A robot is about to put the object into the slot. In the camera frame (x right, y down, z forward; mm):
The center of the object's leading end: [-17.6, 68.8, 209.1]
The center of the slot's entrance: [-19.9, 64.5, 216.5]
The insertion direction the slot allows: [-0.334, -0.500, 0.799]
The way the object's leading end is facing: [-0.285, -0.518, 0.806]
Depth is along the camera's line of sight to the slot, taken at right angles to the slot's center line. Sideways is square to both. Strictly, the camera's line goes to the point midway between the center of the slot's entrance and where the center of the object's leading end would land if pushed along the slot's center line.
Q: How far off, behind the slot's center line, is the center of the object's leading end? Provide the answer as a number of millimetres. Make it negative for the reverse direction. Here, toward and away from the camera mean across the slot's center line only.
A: 0
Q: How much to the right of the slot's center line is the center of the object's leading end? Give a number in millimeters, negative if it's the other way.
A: -1
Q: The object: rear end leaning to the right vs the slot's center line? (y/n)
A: No
